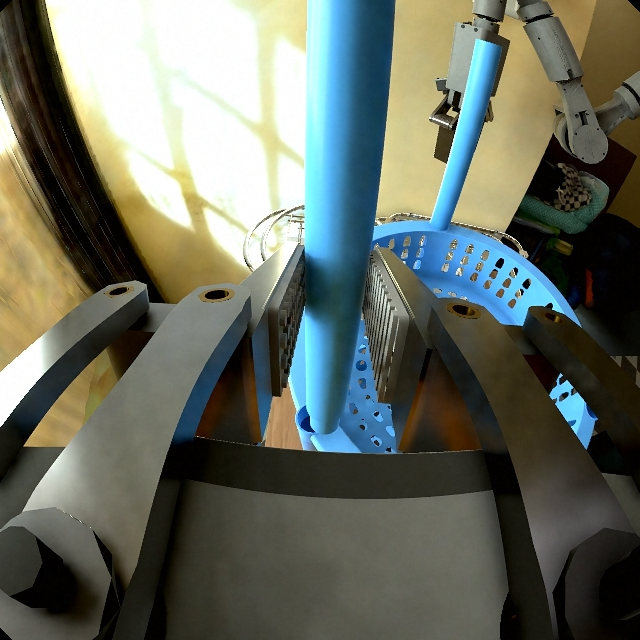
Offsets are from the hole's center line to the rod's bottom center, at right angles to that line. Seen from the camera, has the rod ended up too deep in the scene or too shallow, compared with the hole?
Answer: Too shallow
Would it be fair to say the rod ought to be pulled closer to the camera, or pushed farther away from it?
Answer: pushed
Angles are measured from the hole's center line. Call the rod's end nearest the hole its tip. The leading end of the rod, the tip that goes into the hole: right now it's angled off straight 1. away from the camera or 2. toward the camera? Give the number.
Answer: 2
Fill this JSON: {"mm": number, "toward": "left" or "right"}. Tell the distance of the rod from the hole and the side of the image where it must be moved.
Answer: {"mm": 7.2, "toward": "left"}
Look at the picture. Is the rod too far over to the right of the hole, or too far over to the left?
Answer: right
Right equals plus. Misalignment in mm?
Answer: 7.2 mm
